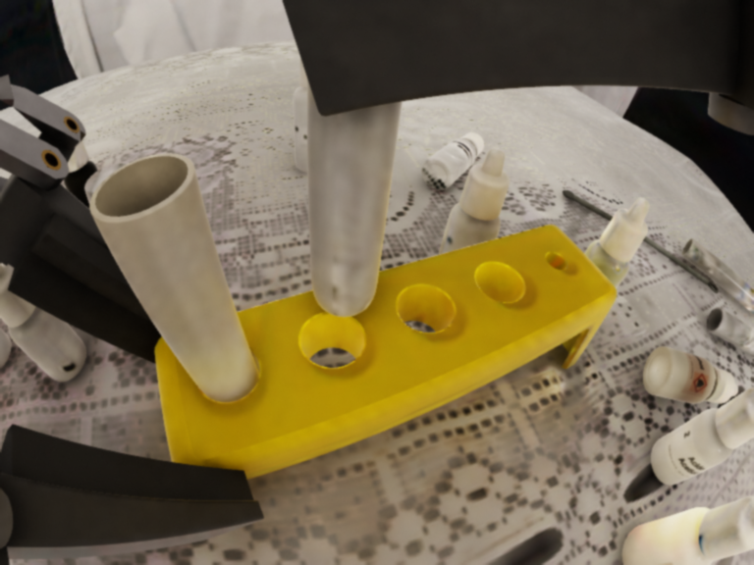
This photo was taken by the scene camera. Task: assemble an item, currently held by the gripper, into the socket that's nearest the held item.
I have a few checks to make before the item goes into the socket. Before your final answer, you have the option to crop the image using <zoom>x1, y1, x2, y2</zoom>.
<zoom>180, 30, 540, 390</zoom>
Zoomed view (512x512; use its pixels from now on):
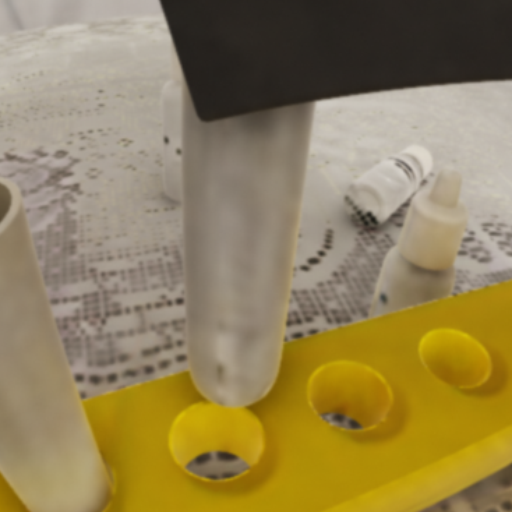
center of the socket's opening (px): (217, 438)
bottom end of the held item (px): (233, 384)
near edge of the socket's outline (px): (216, 478)
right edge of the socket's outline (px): (262, 438)
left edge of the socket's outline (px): (171, 437)
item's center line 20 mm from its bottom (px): (236, 294)
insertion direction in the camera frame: [-0.09, 0.66, 0.75]
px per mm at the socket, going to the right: 5.7
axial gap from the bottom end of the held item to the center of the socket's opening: 4 mm
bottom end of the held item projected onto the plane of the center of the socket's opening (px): (232, 398)
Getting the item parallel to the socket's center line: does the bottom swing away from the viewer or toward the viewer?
away
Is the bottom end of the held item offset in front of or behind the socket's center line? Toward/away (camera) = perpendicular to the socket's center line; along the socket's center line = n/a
behind
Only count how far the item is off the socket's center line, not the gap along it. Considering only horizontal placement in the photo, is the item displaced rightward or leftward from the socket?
It's displaced rightward.
